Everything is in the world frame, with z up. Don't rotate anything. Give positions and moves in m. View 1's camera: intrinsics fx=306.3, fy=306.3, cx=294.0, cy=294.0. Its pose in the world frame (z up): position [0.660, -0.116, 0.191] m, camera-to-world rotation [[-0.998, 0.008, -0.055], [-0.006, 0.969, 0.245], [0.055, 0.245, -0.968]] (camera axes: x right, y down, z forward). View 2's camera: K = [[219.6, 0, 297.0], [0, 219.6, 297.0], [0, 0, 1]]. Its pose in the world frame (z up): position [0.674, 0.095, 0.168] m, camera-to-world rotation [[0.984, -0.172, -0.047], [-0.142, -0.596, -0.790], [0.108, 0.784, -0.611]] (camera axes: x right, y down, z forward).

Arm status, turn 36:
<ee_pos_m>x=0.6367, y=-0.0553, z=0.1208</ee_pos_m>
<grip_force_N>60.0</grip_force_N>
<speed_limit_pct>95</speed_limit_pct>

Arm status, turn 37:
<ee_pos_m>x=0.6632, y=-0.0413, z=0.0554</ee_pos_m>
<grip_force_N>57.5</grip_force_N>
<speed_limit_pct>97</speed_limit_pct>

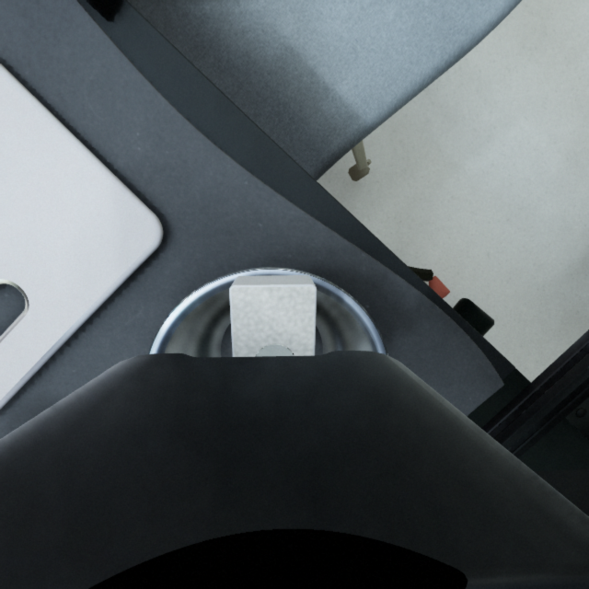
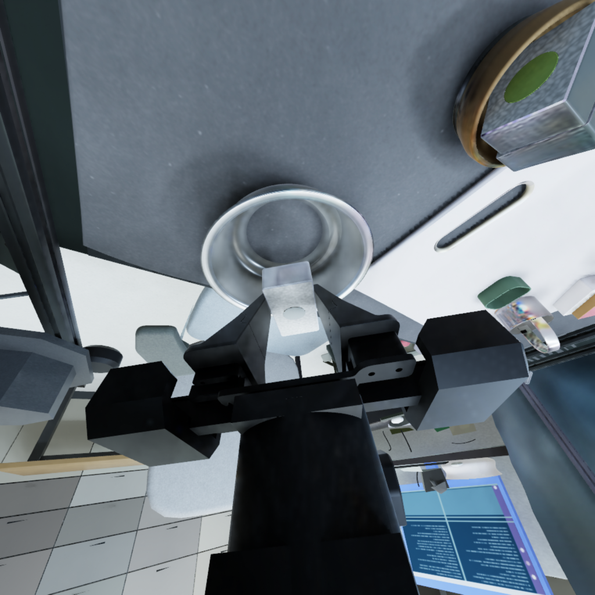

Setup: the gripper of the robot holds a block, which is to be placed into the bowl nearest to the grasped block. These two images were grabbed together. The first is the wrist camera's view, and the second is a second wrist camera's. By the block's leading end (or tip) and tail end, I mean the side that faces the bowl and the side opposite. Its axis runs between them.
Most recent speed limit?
97%
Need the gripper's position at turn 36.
x=0.6367, y=-0.0553, z=0.1208
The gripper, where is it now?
x=0.6632, y=-0.0413, z=0.0554
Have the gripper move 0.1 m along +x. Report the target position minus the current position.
x=0.1000, y=0.0000, z=0.0000
